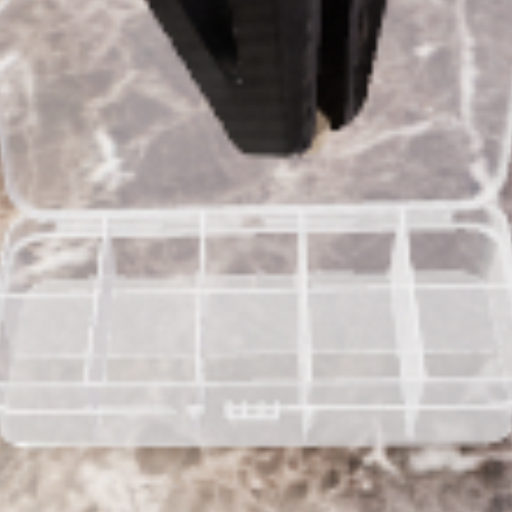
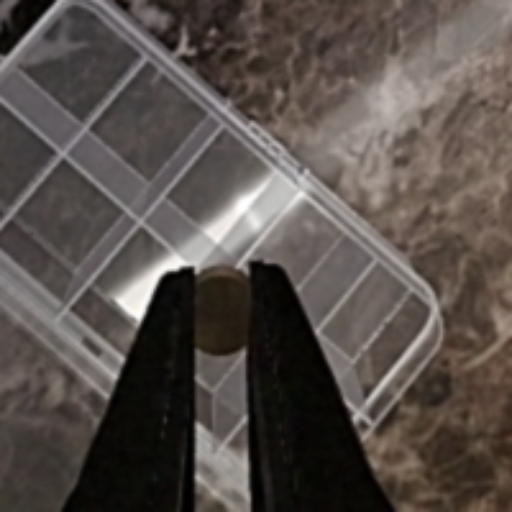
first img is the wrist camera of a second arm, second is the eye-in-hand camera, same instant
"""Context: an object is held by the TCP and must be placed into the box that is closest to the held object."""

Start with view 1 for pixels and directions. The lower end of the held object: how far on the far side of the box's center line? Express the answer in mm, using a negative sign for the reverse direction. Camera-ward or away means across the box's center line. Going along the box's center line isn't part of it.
-6.9
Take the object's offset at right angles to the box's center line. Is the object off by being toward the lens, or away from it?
Toward the lens, 6.9 mm.
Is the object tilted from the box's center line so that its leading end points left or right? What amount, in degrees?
0°
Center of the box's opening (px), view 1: [252, 334]
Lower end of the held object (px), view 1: [294, 144]
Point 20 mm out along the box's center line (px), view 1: [254, 258]
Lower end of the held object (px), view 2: [220, 297]
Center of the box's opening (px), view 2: [220, 206]
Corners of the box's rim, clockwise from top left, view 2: [223, 126], [298, 191], [217, 287], [142, 221]
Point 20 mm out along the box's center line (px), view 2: [221, 254]
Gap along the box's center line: 48.4 mm
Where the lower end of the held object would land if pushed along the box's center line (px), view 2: [219, 165]
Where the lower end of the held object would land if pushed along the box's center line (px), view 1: [282, 356]
